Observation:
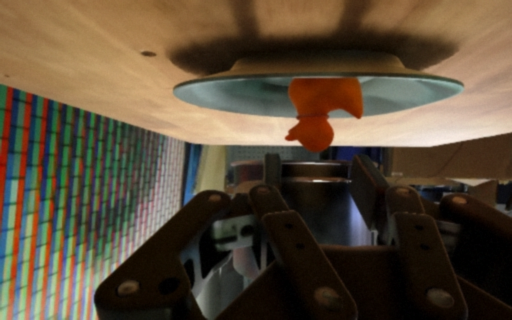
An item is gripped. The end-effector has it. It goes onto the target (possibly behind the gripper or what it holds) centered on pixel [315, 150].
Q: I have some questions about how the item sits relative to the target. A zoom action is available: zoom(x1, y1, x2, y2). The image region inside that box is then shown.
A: zoom(190, 50, 410, 270)
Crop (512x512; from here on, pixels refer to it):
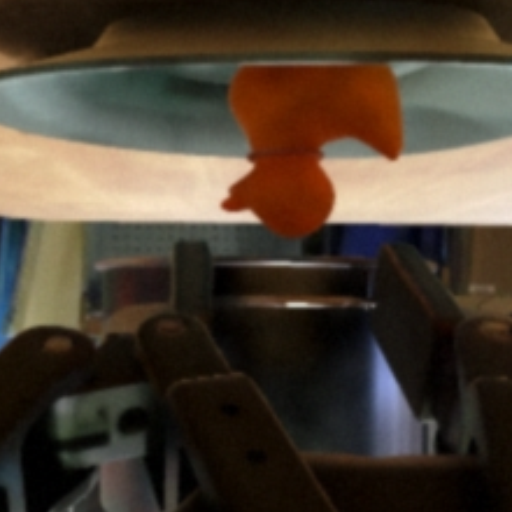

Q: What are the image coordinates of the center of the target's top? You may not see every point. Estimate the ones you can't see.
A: (292, 233)

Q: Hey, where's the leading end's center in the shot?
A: (260, 263)

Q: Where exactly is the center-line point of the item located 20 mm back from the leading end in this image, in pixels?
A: (260, 333)

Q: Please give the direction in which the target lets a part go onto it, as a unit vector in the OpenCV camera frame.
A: [0.02, -1.00, 0.04]

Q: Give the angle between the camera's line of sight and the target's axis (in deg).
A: 86

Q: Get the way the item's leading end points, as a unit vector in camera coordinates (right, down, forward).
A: [0.01, -1.00, 0.06]

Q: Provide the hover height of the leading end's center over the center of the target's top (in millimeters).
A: 8.7

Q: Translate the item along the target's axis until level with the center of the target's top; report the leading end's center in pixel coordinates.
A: (261, 233)

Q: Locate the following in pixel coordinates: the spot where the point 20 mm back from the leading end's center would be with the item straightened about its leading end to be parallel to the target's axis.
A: (260, 332)

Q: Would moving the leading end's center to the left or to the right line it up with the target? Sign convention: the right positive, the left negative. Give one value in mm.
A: 8.9

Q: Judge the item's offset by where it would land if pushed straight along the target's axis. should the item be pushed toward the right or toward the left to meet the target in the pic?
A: toward the right

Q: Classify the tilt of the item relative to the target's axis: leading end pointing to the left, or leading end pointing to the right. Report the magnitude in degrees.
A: 1° left
